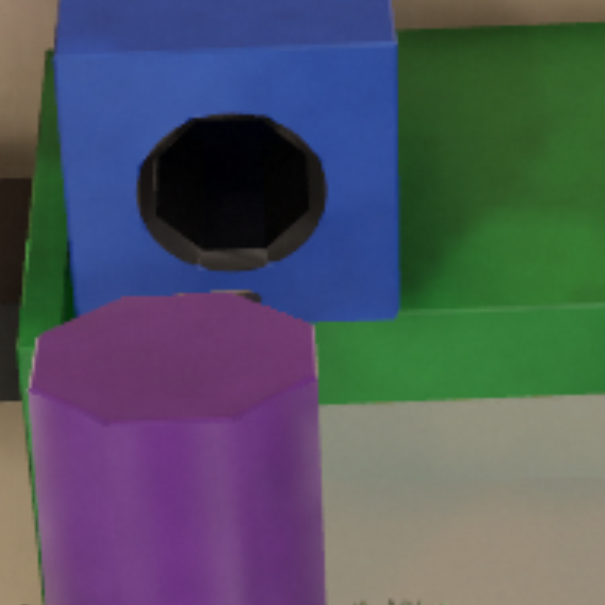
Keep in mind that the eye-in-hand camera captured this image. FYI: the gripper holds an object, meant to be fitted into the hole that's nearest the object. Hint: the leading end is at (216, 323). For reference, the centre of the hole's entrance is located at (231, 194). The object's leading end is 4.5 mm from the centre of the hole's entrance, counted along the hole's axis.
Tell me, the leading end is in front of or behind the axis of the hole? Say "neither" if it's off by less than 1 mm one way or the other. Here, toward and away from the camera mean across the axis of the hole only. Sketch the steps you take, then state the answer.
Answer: Leading end at (216, 323), hole at (231, 194)
Gap along the axis ≈ 4.5 mm
Pushed straight in, it lands at (215, 292)
Its miss has a component of 97.7 px away from the viewer
Scale that way ≈ 9.72 px/mm
Offset = 97.7 / 9.72 = 10.1 mm
Answer: Behind

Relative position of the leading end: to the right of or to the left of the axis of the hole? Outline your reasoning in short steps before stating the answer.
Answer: Leading end at (216, 323), hole at (231, 194)
Gap along the axis ≈ 4.5 mm
Pushed straight in, it lands at (215, 292)
Its miss has a component of 17.8 px to the left
Scale that way ≈ 11.79 px/mm
Offset = 17.8 / 11.79 = 1.5 mm
Answer: Left

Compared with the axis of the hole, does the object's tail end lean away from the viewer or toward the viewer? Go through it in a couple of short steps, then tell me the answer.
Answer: Leading end at (216, 323)
30 mm back along its center line: (212, 501)
If it were straight, that would be at (218, 564)
The difference has a component of 57.8 px toward the viewer
At about 10.39 px/mm, that's 57.8 / 10.39 = 5.6 mm
Its tail end leans asin(5.6 / 30) = 11° that way, so its leading end points away from the viewer
Answer: Toward
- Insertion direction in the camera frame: [-0.02, -0.51, 0.86]
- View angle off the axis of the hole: 34 deg
